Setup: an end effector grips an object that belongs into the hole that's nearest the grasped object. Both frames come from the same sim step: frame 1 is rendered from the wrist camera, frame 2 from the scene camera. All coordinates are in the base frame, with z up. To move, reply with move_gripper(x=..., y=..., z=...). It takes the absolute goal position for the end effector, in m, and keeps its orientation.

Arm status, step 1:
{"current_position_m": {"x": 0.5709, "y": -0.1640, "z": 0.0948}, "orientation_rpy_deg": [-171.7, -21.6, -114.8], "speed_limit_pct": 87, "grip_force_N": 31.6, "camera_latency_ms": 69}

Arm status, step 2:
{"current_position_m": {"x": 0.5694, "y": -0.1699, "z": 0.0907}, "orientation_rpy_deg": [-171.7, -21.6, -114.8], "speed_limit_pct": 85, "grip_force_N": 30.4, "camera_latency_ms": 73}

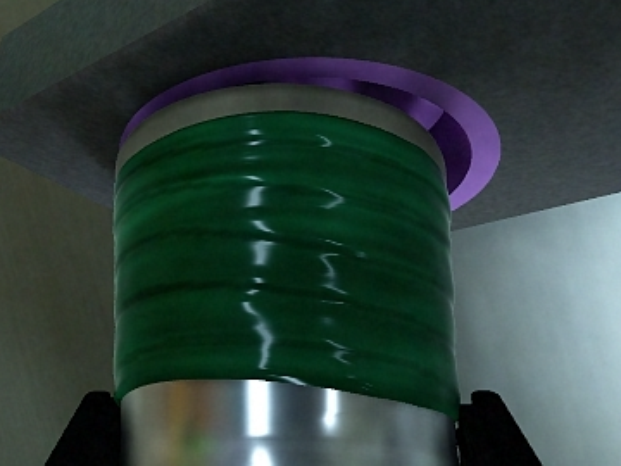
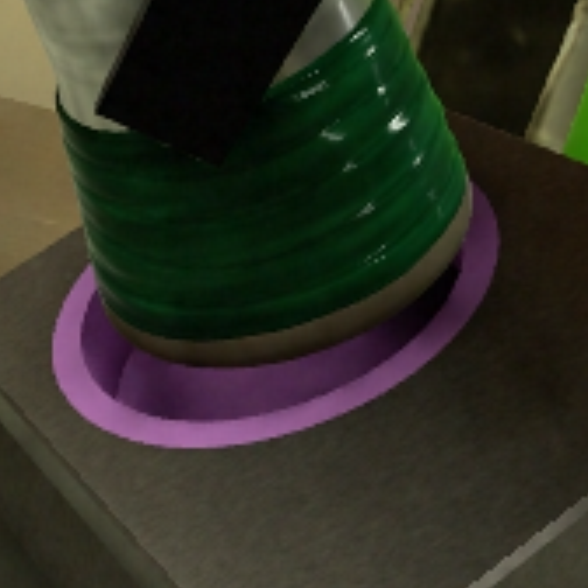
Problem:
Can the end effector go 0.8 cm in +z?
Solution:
move_gripper(x=0.5694, y=-0.1699, z=0.0987)
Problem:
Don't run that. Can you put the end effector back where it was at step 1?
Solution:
move_gripper(x=0.5709, y=-0.1640, z=0.0948)
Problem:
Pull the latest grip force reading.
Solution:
30.4 N
